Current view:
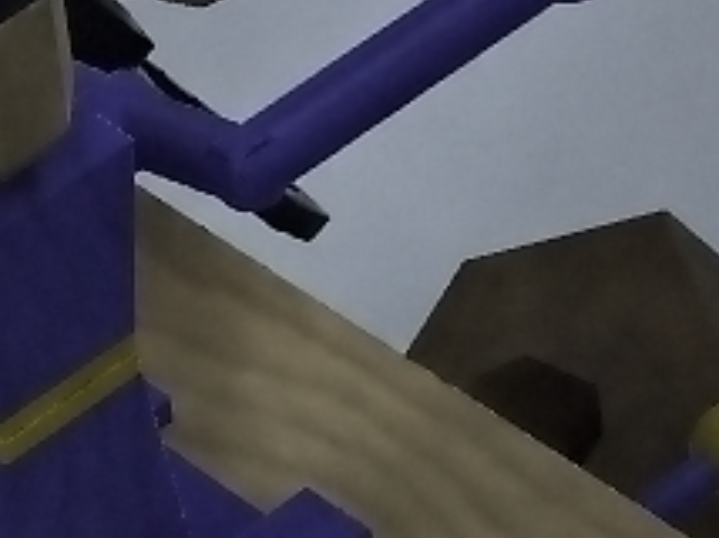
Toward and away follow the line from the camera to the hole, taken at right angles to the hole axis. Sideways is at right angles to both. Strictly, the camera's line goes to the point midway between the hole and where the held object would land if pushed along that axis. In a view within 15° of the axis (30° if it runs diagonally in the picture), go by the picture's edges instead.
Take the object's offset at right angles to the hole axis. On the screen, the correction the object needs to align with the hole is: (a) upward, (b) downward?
(b) downward
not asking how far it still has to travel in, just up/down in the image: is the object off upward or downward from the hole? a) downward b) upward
b
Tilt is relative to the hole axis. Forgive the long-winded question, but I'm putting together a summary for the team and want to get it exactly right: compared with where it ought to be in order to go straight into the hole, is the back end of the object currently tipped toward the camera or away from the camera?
Away
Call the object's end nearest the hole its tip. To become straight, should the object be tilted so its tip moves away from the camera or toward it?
It should be tilted so its tip moves away from the camera.
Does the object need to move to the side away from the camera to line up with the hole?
No
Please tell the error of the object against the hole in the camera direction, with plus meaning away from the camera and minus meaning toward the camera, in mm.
+6.1 mm
